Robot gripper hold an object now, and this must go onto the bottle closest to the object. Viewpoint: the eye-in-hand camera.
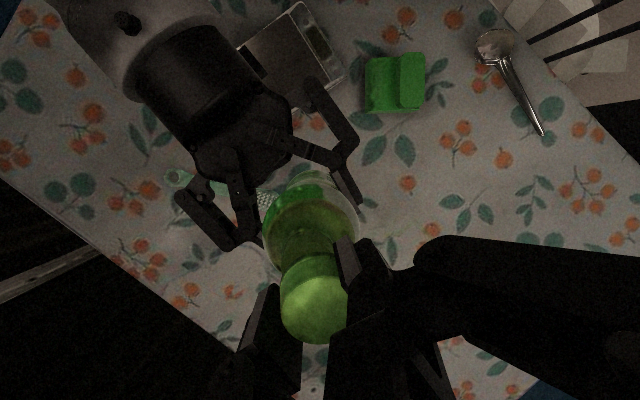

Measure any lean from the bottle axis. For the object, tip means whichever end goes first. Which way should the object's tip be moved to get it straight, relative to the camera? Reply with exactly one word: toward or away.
away
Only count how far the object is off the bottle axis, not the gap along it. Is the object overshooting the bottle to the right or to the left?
right
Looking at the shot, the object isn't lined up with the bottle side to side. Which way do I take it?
Left
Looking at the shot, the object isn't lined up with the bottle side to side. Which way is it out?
Right
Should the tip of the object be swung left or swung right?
It should be swung right.
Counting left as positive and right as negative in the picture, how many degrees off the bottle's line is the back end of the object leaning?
-7°
